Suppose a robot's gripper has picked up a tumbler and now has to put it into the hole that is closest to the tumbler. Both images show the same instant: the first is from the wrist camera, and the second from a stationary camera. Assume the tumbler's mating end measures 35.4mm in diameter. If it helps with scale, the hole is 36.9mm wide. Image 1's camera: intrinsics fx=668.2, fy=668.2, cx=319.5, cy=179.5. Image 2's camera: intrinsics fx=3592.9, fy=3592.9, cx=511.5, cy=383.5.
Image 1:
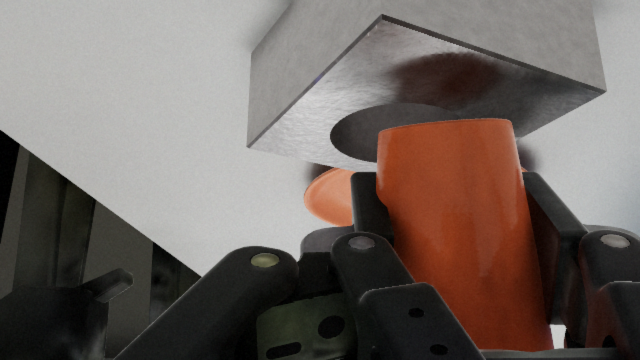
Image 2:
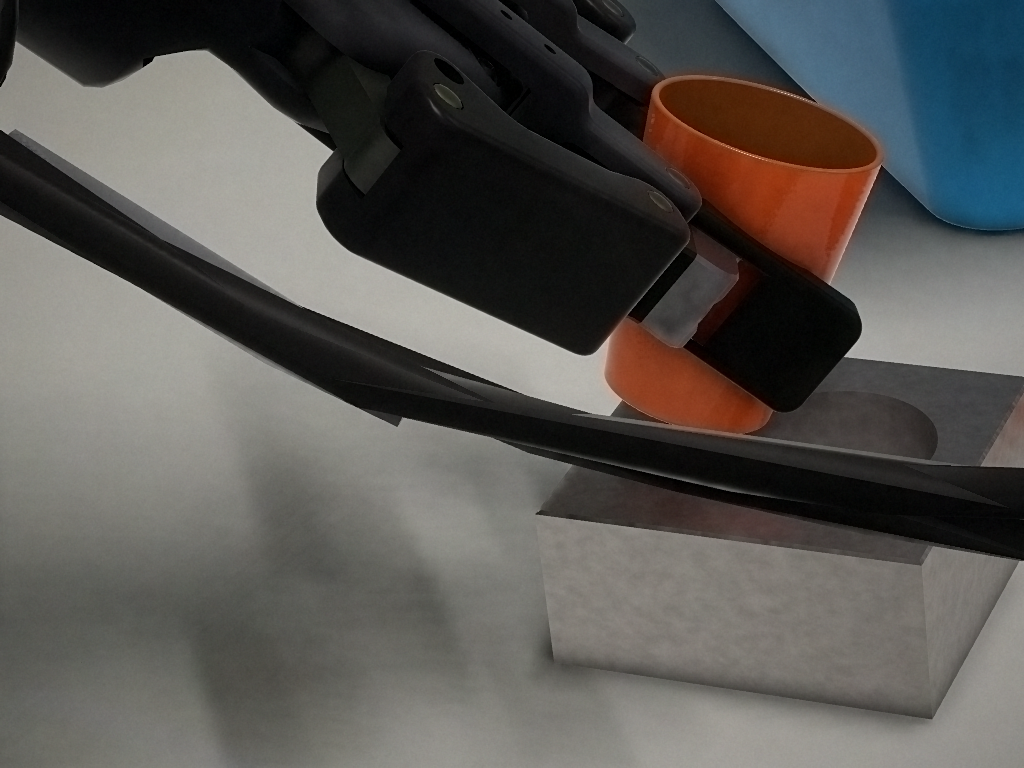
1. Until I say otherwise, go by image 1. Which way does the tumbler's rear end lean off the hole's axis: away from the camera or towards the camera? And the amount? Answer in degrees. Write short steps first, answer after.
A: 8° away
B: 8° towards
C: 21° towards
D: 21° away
If it were straight, the tumbler would be seen about 64° from end-on
It's seen about 85° from end-on
Its rear end leans 85 - 64 = 21° away from the camera, so its leading end points towards the camera
So: D

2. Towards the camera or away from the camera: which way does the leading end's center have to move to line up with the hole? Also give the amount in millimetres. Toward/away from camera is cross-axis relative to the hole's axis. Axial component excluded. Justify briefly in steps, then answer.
Image 1: leading end at (443, 126), hole at (398, 136)
Image 2: leading end at (685, 396), hole at (832, 443)
Let g be the gap along the axis, d the offset away from image 1's camera, and s the offset to the right in image 1
s ≈ 11.3 mm
In image 1 it looks -1.8 mm out along the axis: 0.9 g + 0.44 d - 0.02 s = -1.8
In image 2 it looks -24.9 mm across the axis (right is positive): 0.96 d - 0.27 s = -24.9
Solving: g = 9.4 mm, d = -22.8 mm
So: away, 22.8 mm

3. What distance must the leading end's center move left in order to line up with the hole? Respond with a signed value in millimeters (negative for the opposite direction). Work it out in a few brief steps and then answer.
Leading end at (443, 126), hole at (398, 136)
Gap along the axis ≈ 9.2 mm
Pushed straight in, it lands at (441, 91)
Its miss has a component of 45.1 px right
Scale that way ≈ 3.99 px/mm
Offset = 45.1 / 3.99 = 11.3 mm
So: 11.3

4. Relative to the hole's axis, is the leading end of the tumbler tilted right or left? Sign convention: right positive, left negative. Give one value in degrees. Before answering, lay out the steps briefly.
Leading end at (443, 126)
30 mm back along its center line: (453, 255)
If it were straight, that would be at (452, 251)
The difference has a component of 2.7 px right
At about 4.57 px/mm, that's 2.7 / 4.57 = 0.6 mm
Its rear end leans asin(0.6 / 30) = 1° that way, so its leading end points left
So: -1
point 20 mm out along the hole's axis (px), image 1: (401, 205)
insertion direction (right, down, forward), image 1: [0.01, -0.93, 0.38]
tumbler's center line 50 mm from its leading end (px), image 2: (763, 136)
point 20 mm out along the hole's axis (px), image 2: (824, 344)
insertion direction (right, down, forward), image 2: [0.11, 0.87, 0.49]
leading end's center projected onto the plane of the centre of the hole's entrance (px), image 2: (690, 441)

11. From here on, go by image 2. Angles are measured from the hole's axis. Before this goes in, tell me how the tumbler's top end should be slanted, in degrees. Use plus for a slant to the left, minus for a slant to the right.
+21°

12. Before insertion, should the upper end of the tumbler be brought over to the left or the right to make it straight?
left
